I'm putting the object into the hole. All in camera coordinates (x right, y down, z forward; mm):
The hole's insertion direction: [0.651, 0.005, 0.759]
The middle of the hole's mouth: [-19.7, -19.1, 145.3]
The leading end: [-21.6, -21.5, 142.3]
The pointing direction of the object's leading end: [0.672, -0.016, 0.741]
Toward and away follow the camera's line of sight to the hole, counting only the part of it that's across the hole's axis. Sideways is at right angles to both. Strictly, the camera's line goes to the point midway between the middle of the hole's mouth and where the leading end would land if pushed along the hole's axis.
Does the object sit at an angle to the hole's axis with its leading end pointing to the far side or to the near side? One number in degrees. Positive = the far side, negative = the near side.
-1
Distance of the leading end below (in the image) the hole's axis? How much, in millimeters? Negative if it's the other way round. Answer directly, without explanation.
-2.4
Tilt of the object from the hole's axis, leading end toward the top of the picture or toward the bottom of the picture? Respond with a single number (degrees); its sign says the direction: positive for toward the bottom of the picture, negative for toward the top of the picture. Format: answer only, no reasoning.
-1
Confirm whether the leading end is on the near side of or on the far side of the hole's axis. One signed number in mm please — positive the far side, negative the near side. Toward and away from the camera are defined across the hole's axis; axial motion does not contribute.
-0.1
